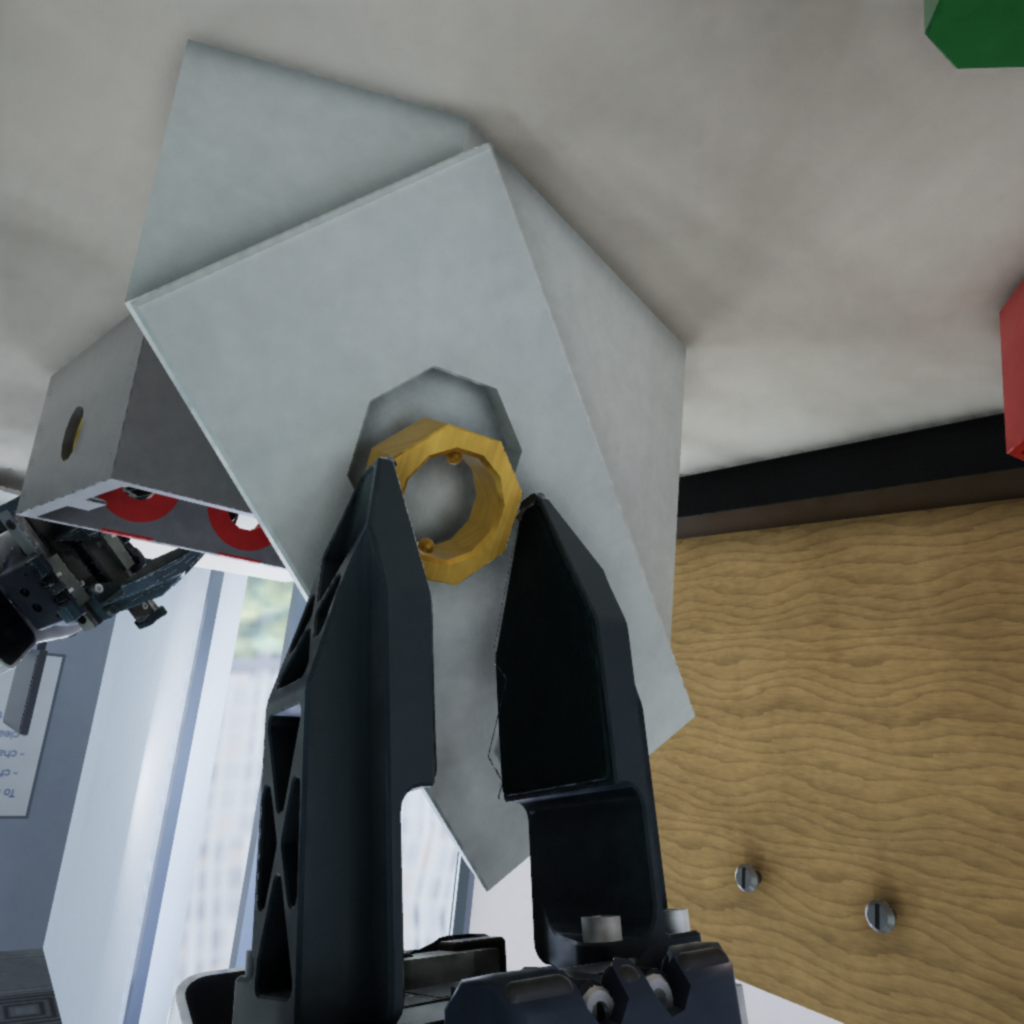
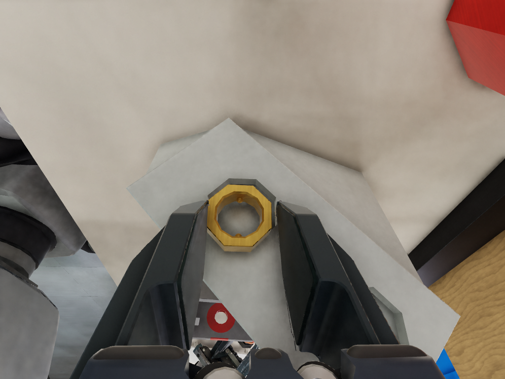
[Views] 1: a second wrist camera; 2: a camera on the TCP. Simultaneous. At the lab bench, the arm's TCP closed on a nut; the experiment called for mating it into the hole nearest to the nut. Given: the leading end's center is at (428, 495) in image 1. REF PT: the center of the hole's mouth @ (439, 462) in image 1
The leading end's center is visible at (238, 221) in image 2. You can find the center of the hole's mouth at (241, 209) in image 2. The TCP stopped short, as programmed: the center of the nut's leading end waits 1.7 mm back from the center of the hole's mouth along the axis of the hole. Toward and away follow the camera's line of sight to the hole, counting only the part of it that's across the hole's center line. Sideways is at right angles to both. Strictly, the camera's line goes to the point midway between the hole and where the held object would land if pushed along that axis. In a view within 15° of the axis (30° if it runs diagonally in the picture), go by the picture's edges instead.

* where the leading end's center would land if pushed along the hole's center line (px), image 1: (424, 493)
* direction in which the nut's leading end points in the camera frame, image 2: [-0.08, 0.45, 0.89]
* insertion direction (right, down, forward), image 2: [-0.05, 0.44, 0.90]
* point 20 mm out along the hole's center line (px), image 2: (242, 191)
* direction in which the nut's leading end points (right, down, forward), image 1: [-0.52, -0.22, 0.82]
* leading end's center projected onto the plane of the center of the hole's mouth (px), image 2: (238, 222)
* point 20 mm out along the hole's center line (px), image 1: (490, 482)
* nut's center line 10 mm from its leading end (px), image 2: (239, 213)
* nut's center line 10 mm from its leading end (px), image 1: (453, 507)
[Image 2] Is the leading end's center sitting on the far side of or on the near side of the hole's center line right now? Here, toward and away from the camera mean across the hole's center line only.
near side
